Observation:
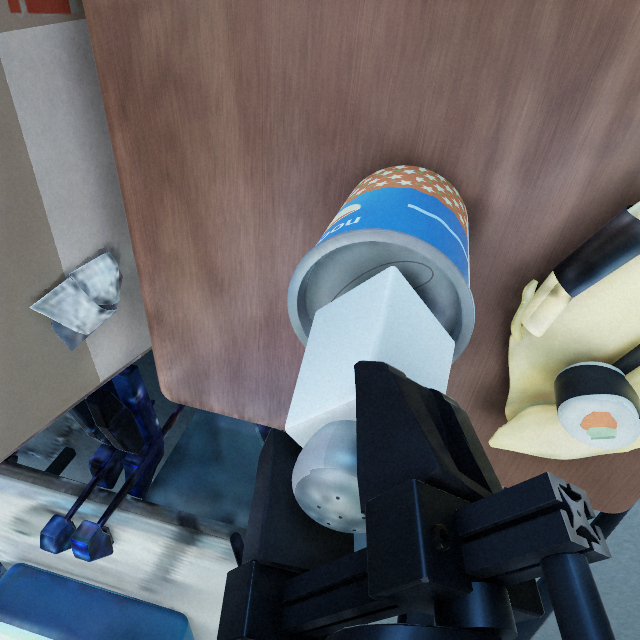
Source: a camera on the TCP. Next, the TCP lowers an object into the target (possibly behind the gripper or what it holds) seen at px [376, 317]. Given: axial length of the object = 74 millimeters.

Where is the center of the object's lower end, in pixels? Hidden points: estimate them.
[384, 326]
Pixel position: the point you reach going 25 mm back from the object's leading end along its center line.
[373, 372]
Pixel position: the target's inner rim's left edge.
[297, 298]
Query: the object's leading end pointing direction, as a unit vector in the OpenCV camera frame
[0.25, -0.56, 0.79]
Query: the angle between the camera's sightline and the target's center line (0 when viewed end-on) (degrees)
36
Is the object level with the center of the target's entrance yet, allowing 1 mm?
no
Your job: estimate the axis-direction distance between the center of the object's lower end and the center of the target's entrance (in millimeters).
3.4
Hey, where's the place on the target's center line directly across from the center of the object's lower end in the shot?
[374, 322]
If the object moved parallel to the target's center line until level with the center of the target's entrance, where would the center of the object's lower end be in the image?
[385, 320]
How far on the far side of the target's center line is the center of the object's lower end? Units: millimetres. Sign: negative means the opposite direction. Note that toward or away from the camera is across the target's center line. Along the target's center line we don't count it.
0.5
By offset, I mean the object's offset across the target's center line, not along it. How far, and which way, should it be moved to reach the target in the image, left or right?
3.5 mm left
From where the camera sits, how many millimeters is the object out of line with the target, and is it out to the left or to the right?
3.5 mm, to the right
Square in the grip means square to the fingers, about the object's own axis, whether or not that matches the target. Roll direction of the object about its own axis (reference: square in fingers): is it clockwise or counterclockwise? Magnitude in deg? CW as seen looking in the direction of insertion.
11 degrees clockwise
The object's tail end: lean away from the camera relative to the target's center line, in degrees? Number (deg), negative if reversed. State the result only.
-1
